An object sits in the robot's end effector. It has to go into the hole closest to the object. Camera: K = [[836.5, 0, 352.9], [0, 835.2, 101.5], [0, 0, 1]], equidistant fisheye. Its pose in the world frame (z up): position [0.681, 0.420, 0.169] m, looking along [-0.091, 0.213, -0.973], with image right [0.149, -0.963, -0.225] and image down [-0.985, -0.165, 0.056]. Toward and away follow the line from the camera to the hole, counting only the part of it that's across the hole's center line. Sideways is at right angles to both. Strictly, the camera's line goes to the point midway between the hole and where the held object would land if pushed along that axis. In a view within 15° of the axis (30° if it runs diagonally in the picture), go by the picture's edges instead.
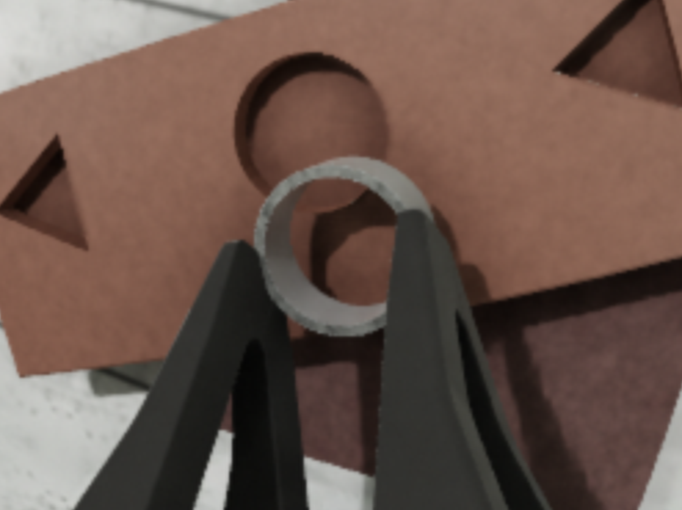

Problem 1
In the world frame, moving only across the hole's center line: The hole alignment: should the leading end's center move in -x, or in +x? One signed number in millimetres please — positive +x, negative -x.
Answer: 14
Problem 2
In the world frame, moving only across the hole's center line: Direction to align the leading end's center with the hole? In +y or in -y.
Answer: +y
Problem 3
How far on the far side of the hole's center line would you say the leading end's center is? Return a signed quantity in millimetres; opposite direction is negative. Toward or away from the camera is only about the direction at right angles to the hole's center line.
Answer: -1
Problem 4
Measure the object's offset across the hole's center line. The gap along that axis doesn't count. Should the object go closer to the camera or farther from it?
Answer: Farther
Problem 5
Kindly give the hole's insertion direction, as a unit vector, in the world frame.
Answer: [0.00, 0.00, -1.00]
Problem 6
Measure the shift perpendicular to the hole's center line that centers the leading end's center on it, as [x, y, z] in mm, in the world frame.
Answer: [14.2, 13.6, 0.0]
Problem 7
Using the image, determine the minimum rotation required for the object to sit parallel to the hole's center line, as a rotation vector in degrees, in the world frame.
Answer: [5, 1, 0]
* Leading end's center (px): x=356, y=237
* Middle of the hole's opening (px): x=309, y=133
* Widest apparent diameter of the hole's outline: 162 px
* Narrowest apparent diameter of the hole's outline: 154 px
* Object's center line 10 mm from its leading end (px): x=336, y=251
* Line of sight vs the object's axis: 22 degrees
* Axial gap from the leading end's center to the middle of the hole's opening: 11 mm
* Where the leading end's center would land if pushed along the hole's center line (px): x=370, y=224
